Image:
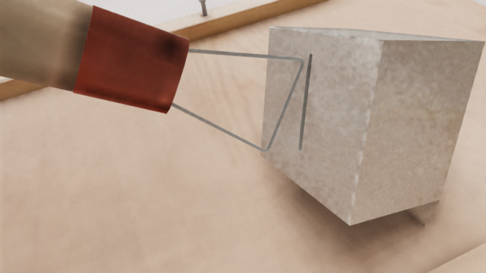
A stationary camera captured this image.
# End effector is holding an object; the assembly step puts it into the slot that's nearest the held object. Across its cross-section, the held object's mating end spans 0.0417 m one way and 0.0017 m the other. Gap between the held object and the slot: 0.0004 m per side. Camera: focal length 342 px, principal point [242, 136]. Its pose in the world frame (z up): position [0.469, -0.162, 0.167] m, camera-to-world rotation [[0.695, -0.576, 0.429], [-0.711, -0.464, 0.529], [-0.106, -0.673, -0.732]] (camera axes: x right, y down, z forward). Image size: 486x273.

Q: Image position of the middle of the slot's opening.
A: [304, 104]
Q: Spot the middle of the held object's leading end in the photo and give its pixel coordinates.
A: [286, 108]
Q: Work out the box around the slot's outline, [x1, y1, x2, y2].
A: [299, 53, 311, 151]
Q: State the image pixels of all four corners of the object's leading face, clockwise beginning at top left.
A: [304, 61], [306, 62], [269, 152], [268, 150]
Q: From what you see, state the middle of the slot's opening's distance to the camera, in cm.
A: 14.7 cm
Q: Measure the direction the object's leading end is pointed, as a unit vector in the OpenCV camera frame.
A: [0.84, 0.19, 0.51]
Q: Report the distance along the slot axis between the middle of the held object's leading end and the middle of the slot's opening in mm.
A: 8 mm
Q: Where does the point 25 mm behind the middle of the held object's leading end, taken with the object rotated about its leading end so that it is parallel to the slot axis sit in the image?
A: [231, 113]
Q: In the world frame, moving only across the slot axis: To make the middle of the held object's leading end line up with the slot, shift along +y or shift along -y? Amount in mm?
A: 1 mm -y
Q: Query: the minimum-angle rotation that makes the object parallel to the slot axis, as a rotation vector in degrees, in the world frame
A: [-4, -16, 6]
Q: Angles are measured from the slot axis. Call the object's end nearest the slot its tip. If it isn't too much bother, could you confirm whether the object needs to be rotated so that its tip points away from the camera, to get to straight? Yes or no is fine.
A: No
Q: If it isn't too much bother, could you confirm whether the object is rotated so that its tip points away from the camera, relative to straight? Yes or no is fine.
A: Yes
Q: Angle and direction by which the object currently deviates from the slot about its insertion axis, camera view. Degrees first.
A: 3.0° clockwise
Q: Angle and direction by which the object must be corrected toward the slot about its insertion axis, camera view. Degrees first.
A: 3.0° counterclockwise
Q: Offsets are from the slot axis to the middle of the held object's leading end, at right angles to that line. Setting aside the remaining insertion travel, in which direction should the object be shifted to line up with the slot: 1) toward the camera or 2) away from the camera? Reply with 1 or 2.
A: 1
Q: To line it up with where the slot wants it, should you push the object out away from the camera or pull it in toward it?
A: Pull in
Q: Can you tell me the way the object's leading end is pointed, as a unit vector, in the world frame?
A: [0.69, -0.41, -0.59]
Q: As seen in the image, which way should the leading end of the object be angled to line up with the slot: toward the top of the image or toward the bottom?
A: top
